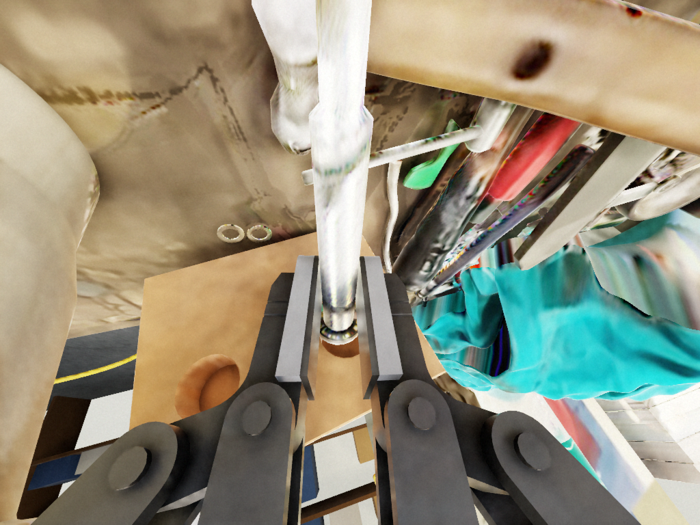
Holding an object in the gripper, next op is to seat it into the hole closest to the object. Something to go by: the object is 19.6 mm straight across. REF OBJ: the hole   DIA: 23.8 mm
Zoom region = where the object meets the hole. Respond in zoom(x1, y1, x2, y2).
zoom(230, 100, 510, 380)
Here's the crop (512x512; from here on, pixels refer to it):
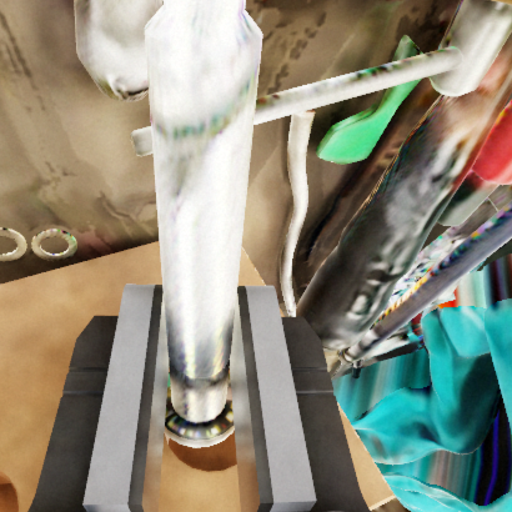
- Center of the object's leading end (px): [198, 408]
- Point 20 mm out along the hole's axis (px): [213, 388]
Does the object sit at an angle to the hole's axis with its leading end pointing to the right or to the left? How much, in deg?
0°
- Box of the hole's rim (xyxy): [164, 377, 258, 471]
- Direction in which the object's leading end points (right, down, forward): [-0.04, 0.70, 0.71]
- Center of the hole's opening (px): [211, 421]
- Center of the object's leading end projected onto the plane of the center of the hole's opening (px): [198, 423]
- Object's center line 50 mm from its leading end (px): [201, 231]
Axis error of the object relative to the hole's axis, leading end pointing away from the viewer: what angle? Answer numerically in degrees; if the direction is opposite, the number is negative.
-8
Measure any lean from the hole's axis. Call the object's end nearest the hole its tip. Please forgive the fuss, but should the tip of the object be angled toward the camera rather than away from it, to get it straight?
No
